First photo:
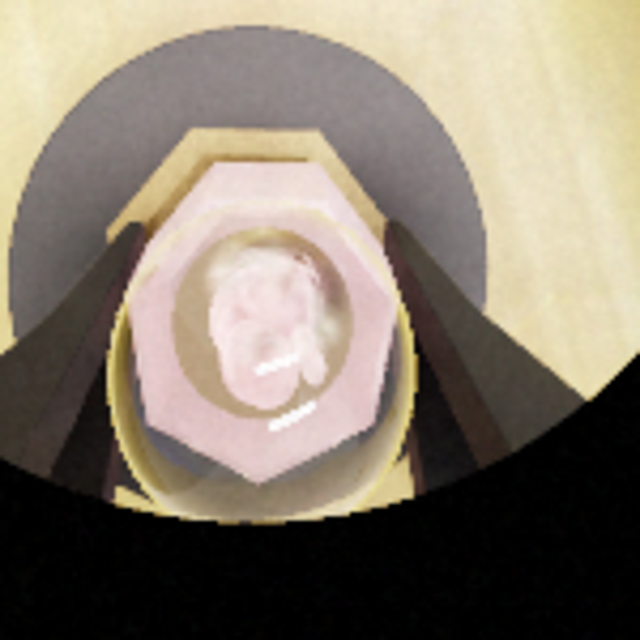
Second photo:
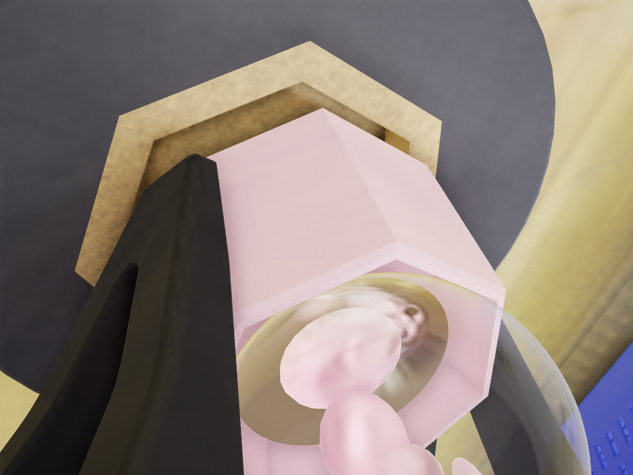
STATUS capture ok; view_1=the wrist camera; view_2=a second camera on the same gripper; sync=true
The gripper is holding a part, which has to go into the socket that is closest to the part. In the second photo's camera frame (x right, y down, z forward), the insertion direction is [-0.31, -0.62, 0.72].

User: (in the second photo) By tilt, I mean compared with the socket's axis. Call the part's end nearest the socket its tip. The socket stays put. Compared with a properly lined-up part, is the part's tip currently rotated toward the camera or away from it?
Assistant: The tip is rotated 3.0° away from the camera.
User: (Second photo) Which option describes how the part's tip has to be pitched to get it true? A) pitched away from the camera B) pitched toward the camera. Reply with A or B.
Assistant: B
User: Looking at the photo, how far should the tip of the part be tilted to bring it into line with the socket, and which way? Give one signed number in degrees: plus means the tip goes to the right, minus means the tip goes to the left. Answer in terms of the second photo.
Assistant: 2.2°
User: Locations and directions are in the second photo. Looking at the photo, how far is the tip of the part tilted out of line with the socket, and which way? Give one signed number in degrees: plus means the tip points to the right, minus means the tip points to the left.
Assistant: -2.2°
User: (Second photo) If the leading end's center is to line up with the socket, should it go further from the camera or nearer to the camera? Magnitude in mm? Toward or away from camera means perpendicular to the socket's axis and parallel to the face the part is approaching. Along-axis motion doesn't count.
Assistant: 2 mm nearer
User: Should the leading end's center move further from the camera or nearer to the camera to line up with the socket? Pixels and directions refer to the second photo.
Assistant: Nearer
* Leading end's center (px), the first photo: (264, 274)
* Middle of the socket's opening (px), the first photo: (251, 266)
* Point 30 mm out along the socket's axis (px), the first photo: (252, 320)
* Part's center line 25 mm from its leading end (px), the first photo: (265, 311)
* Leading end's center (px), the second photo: (293, 249)
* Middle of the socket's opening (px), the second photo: (274, 226)
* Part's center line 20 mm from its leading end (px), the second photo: (336, 331)
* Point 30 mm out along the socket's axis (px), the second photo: (333, 362)
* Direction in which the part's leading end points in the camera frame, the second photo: [-0.33, -0.57, 0.76]
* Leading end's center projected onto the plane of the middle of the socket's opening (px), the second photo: (286, 232)
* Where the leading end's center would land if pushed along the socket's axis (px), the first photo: (264, 267)
